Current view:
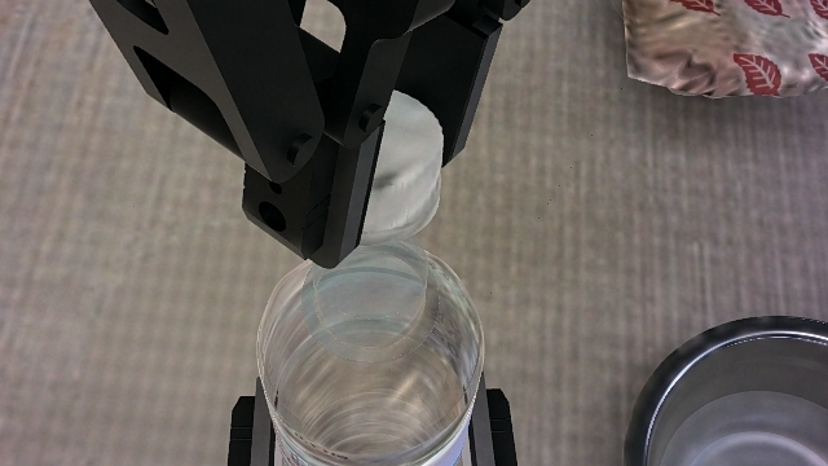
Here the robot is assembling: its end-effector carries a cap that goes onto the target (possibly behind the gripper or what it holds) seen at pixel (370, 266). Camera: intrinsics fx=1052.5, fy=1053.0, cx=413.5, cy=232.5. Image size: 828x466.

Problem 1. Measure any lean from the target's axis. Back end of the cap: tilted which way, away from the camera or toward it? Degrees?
Away from the camera, 15°

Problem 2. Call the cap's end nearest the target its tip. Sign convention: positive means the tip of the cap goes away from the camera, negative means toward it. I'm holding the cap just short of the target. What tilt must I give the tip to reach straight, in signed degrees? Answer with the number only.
15

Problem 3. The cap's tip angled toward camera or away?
toward

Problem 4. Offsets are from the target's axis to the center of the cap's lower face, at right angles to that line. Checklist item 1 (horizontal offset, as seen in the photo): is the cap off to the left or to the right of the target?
Left

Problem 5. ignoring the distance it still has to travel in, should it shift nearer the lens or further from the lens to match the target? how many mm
nearer the lens, 8.4 mm

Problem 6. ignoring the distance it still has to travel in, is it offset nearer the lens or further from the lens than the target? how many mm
further from the lens, 8.4 mm

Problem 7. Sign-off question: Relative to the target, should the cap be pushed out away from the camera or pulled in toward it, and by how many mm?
In toward the camera, 8.4 mm
